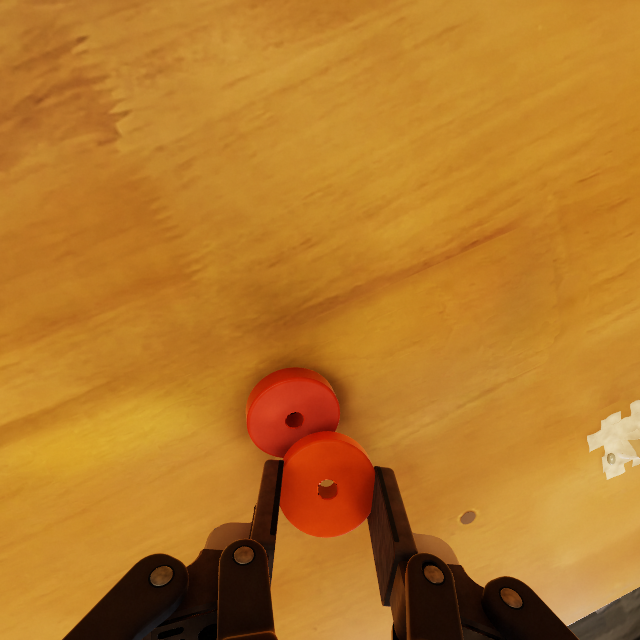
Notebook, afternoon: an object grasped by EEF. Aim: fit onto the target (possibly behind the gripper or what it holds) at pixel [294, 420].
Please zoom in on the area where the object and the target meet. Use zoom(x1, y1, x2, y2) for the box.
zoom(190, 340, 440, 590)
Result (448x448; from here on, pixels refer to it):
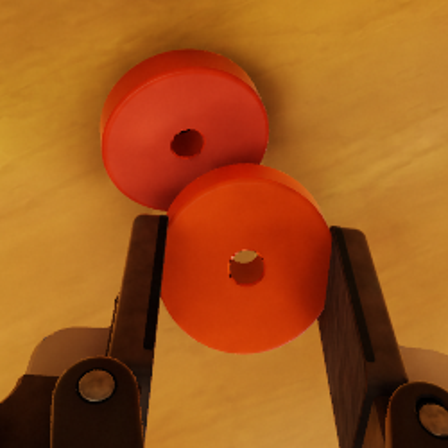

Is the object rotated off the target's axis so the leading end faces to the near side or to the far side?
far side

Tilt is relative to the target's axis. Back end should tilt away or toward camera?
away

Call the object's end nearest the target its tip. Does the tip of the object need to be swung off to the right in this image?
No.

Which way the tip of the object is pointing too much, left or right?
It points too much to the right.

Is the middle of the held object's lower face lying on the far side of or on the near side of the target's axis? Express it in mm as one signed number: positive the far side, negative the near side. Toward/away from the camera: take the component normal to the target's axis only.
22.0

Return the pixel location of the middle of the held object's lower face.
(243, 246)

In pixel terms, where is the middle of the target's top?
(187, 144)

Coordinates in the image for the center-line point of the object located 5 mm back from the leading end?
(245, 257)

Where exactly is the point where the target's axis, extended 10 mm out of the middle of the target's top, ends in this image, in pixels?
(195, 173)

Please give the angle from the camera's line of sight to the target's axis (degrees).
36.0

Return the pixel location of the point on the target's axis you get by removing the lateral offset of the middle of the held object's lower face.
(195, 173)

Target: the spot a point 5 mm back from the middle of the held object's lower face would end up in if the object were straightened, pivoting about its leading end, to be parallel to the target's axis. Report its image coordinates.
(249, 263)

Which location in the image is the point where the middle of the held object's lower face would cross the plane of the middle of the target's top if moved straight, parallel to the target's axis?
(233, 213)

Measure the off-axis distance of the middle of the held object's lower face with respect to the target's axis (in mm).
22.6
